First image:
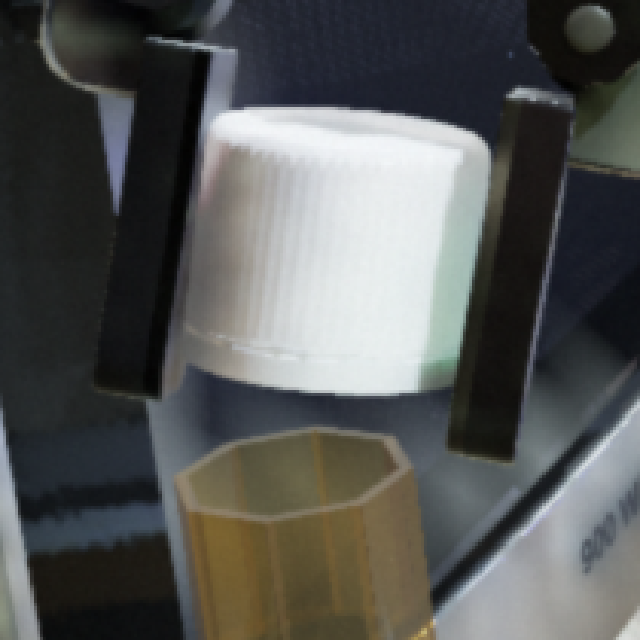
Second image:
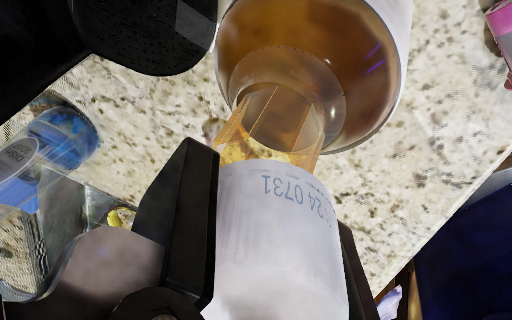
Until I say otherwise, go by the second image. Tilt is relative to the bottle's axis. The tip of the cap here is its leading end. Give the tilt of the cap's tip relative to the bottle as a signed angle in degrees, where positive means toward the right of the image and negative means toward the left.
-13°

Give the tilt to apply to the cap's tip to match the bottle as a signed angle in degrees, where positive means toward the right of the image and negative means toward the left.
+13°

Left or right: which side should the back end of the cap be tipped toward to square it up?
Left

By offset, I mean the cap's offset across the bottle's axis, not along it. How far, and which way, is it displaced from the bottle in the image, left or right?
5.4 mm right

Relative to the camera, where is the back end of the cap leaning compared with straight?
Toward the camera

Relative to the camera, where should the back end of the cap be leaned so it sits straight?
Away from the camera

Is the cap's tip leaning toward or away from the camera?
It's leaning away from the camera.
